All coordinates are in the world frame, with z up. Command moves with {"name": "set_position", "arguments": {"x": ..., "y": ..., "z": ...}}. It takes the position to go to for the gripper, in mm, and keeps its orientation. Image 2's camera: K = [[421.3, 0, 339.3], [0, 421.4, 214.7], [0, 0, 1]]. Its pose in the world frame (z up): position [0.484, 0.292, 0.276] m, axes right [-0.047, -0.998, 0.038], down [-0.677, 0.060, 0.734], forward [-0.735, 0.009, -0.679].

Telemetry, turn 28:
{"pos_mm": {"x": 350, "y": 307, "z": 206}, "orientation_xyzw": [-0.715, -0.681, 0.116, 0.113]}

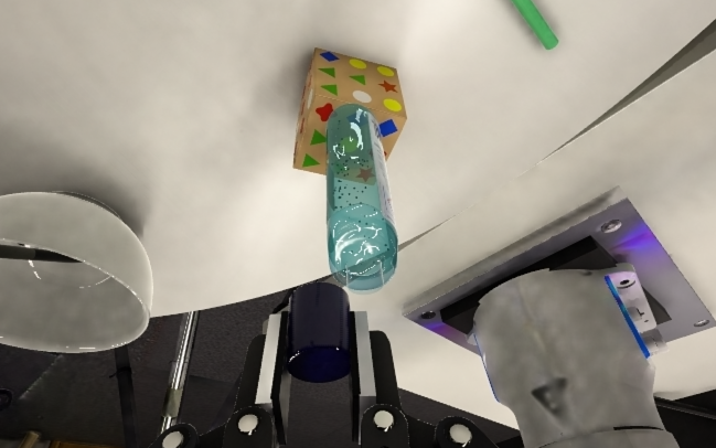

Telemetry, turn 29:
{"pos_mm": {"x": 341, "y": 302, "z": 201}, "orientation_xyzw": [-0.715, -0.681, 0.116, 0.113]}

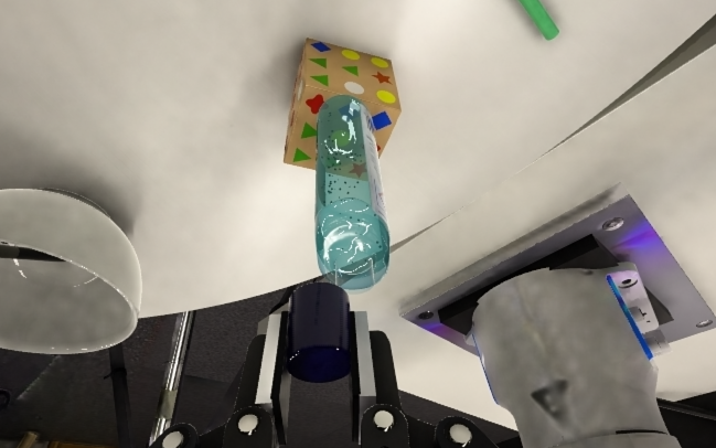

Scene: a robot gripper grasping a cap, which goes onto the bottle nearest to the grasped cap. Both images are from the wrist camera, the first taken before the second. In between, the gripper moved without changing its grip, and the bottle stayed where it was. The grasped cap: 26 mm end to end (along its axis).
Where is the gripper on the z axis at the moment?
201 mm
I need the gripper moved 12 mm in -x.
{"name": "set_position", "arguments": {"x": 329, "y": 302, "z": 201}}
